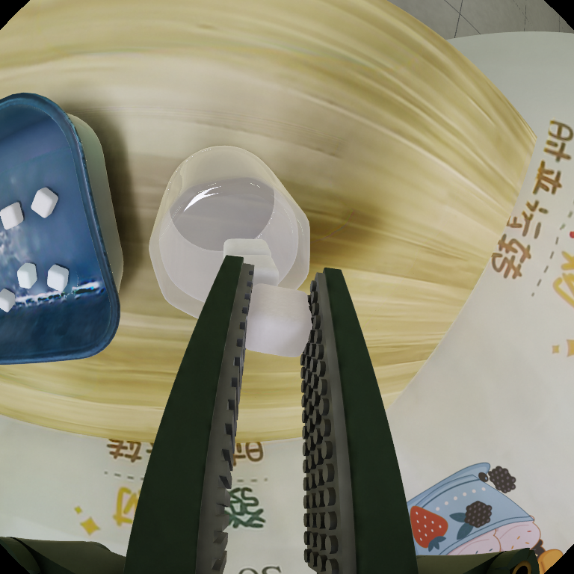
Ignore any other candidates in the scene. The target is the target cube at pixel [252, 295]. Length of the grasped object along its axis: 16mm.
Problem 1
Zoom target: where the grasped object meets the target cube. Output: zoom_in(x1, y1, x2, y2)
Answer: zoom_in(190, 200, 360, 370)
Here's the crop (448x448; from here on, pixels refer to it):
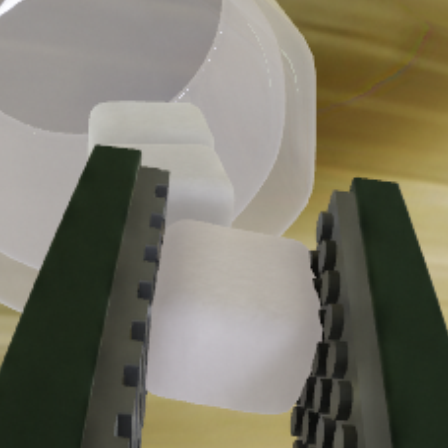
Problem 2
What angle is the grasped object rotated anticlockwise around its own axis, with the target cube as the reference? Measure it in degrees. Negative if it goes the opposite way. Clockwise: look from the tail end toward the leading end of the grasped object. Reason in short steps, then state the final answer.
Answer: Across its leading end, its midline runs from (160, 254) to (298, 280)
Matched to the target cube, that would run from (160, 259) to (300, 275)
So it's rolled about 5° clockwise
Answer: -5
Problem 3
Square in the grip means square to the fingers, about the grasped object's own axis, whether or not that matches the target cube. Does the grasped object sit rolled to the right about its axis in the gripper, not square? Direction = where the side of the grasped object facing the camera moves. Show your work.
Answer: Across its leading end, its midline runs from (160, 254) to (298, 280)
Square in the fingers, that would run from (160, 259) to (300, 275)
So it's rolled about 5° to the right
Answer: Yes
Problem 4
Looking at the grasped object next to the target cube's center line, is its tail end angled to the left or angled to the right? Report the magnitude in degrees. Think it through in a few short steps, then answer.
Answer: Leading end at (230, 267)
10 mm back along its center line: (229, 327)
If it were straight, that would be at (254, 326)
The difference has a component of 24.7 px to the left
At about 10.12 px/mm, that's 24.7 / 10.12 = 2.4 mm
Its tail end leans asin(2.4 / 10) = 14° that way, so its leading end points to the right
Answer: Left, 14°
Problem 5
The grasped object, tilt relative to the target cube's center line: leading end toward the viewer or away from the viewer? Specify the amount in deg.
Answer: Away, 4°
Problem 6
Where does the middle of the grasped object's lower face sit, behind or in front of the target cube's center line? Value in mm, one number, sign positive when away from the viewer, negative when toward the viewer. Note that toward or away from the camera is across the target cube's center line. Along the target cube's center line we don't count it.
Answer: 1.6
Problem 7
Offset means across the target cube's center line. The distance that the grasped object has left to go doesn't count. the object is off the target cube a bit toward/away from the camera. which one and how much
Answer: away, 1.6 mm
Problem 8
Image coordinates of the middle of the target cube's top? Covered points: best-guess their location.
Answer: (165, 251)
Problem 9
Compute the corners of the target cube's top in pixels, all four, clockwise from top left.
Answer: (102, 193), (237, 193), (220, 301), (98, 306)
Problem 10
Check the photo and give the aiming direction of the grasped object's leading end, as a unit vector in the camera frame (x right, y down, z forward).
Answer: [-0.02, -0.55, 0.84]
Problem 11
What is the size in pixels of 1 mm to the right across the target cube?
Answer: 8.8
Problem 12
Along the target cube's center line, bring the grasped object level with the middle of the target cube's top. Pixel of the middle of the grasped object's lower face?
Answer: (220, 244)
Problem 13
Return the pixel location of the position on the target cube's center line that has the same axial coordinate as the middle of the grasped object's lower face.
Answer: (172, 275)
